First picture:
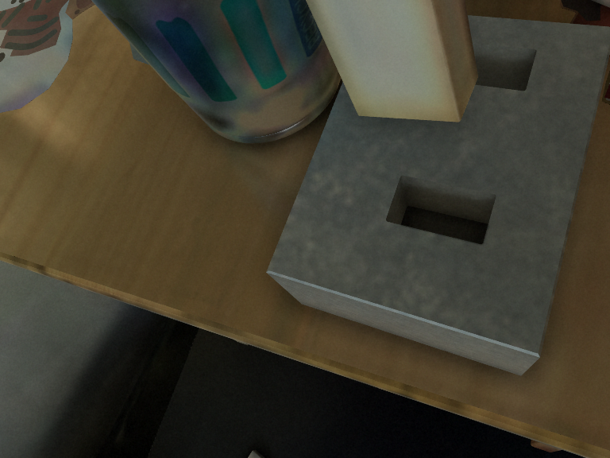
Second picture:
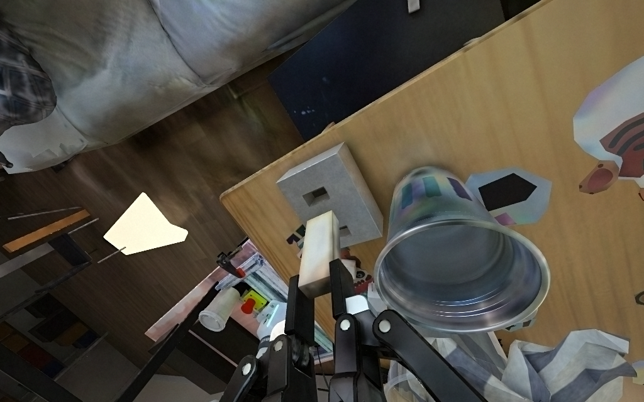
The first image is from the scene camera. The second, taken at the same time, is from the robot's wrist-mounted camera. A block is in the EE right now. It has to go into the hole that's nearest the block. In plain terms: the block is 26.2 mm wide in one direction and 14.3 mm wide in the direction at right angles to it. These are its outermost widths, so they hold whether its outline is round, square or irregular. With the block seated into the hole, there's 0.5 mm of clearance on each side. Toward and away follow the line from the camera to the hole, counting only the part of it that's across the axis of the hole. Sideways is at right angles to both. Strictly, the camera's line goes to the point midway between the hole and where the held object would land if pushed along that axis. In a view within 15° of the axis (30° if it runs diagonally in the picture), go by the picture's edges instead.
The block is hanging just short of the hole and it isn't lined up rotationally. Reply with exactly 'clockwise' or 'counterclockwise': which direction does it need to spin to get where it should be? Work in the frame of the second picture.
counterclockwise
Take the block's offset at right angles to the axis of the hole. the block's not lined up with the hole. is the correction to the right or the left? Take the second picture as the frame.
to the left
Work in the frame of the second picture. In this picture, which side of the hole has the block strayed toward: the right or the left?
It has strayed toward the right.
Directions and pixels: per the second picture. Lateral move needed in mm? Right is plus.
-16.7 mm
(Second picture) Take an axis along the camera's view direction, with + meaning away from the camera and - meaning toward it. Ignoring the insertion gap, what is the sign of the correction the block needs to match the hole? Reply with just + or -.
-
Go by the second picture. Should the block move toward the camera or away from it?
toward
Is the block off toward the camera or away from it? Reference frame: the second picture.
away
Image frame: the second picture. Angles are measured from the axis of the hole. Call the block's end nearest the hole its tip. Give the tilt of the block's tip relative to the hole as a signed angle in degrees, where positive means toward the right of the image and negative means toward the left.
-12°
